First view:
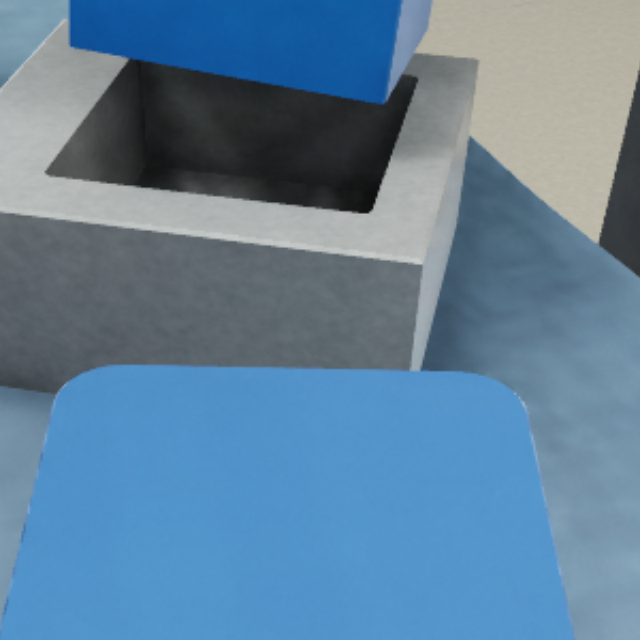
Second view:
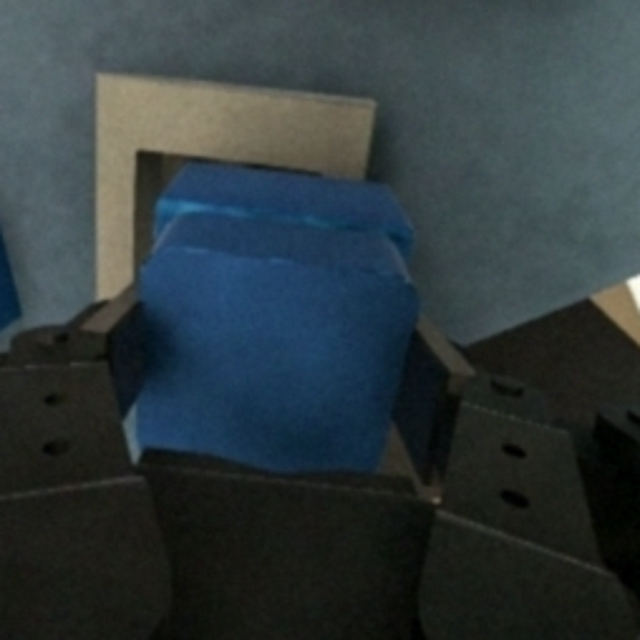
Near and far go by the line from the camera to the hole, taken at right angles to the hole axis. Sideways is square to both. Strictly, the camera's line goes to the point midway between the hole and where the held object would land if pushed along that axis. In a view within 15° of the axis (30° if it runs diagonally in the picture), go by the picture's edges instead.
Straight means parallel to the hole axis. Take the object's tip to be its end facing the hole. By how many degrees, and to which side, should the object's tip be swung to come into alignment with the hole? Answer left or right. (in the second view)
8 degrees, right
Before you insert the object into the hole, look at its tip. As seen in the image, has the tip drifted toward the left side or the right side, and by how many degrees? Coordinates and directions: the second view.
The left side, 8 degrees
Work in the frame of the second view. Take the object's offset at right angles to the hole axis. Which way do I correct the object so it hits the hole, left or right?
left
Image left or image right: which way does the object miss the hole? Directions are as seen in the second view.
Image right
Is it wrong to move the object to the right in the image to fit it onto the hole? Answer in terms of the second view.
Yes
